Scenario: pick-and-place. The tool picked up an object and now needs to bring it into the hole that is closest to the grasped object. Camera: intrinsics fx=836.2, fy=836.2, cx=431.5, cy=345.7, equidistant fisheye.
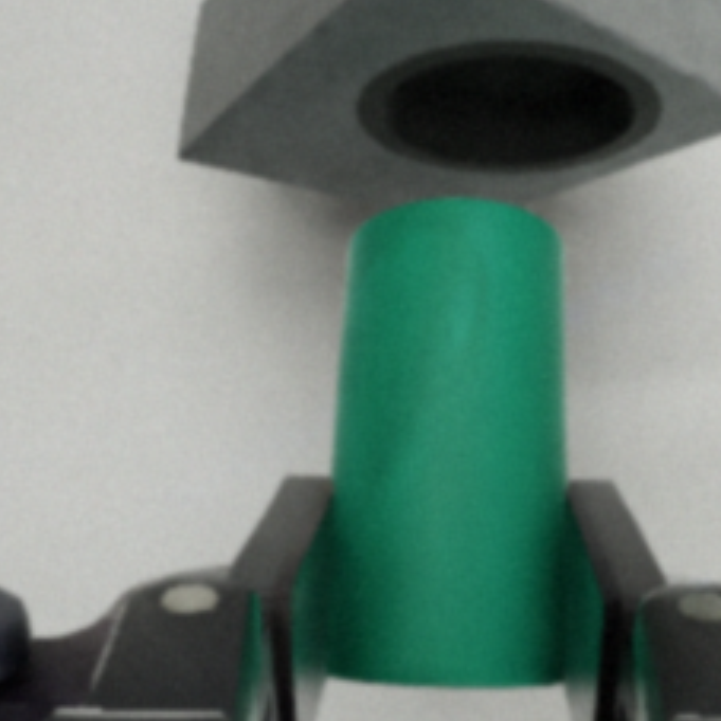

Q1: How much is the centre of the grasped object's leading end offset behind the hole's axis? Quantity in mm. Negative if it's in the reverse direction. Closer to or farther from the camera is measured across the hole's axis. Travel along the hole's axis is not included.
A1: +5

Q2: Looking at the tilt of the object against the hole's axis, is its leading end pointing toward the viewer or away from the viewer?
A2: away

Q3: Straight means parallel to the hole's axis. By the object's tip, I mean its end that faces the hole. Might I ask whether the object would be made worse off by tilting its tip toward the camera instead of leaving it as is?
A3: No

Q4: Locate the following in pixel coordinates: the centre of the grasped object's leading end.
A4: (456, 248)

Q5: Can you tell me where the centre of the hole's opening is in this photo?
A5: (508, 117)

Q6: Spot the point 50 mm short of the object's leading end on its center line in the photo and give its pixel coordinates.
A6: (447, 603)

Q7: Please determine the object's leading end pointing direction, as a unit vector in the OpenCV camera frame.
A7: [0.03, -0.94, 0.35]

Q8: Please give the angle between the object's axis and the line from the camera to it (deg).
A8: 63°

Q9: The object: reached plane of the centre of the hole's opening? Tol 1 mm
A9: no

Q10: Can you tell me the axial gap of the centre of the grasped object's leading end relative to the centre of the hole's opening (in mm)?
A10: 18 mm

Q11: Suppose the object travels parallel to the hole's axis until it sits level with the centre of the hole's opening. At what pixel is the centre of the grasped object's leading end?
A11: (459, 132)

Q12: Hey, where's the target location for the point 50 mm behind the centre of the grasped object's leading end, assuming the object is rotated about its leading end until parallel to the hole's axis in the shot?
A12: (446, 600)
